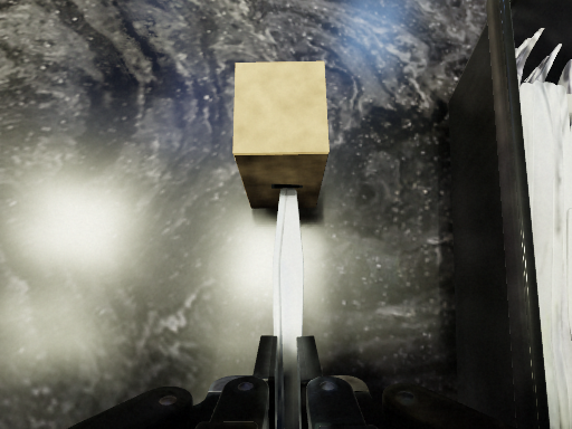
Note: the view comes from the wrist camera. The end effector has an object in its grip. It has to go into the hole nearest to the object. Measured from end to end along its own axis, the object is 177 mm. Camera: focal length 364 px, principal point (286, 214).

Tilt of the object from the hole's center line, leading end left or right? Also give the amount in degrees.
right, 1 degree
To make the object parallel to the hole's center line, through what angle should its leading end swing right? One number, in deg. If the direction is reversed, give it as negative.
-1
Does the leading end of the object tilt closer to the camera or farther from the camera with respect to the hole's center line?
farther
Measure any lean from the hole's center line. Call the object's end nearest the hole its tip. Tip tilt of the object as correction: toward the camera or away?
As correction, the tip should be tilted 9° toward the camera.
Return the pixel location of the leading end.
(288, 188)
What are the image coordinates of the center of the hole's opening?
(287, 186)
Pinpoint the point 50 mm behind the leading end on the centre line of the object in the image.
(287, 299)
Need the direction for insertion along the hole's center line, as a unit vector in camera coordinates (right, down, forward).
[-0.02, -0.96, 0.29]
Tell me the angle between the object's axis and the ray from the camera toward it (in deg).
60 degrees
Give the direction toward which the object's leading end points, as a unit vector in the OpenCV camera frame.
[0.01, -0.90, 0.43]
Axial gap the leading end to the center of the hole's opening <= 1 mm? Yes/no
yes
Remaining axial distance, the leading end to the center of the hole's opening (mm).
0.8 mm
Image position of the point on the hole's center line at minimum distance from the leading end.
(287, 187)
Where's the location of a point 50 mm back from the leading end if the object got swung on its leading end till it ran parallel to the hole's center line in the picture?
(290, 302)
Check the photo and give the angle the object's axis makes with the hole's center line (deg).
9 degrees
